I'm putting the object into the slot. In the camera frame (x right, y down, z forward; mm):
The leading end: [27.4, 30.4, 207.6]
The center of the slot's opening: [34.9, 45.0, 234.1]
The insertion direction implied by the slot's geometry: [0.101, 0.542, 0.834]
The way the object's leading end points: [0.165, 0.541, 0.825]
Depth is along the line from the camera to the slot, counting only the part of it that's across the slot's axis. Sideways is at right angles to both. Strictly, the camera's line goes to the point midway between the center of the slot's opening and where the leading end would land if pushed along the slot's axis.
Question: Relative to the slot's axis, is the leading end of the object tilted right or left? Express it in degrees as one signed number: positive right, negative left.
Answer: 3.7
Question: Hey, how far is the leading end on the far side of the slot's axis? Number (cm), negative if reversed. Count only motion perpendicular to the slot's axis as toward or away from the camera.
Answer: -0.3
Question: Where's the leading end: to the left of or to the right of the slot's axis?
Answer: left
